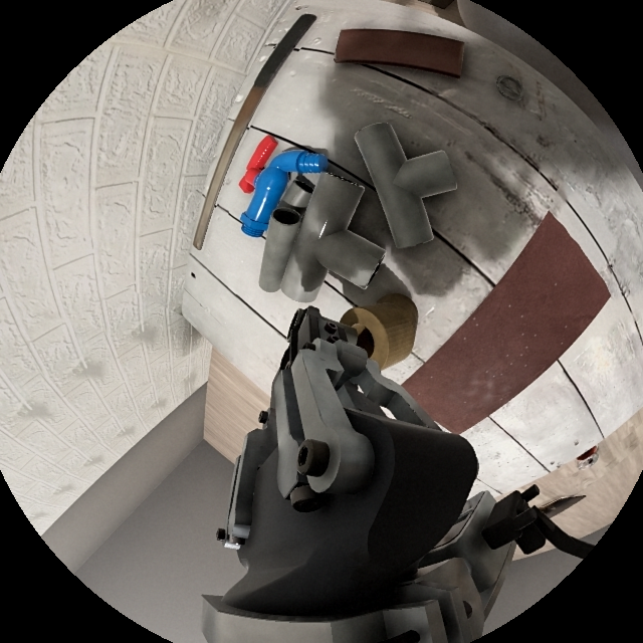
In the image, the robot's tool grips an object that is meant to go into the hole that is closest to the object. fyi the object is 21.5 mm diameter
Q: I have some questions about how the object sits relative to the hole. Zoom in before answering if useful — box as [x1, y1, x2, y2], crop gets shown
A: [280, 290, 420, 430]
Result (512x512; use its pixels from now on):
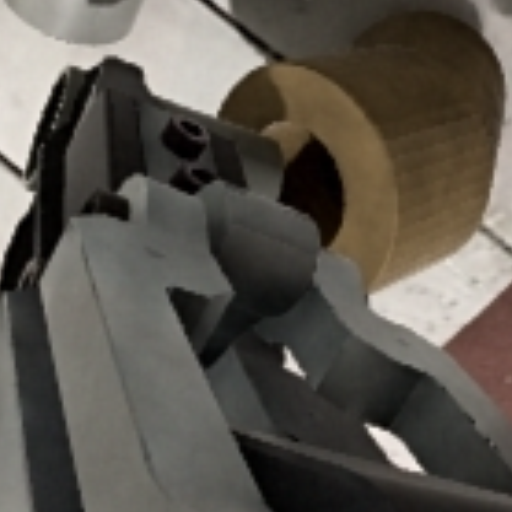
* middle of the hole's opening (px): [292, 190]
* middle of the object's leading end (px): [254, 198]
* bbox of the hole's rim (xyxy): [244, 122, 344, 257]
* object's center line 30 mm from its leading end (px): [91, 142]
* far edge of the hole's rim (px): [248, 203]
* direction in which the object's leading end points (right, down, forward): [0.92, 0.33, 0.23]
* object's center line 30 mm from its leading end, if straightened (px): [112, 239]
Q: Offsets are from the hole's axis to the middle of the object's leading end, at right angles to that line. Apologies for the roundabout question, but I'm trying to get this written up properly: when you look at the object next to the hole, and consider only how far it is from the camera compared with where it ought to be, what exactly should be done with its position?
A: Move it closer to the camera
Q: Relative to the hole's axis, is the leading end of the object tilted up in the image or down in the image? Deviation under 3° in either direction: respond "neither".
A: down
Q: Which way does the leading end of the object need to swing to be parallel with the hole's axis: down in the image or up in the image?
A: up
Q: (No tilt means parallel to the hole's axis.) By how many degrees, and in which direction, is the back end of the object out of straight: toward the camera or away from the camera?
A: 17°, away from the camera
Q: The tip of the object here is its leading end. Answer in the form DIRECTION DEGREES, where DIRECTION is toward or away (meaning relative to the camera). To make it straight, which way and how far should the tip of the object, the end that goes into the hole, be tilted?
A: away 17
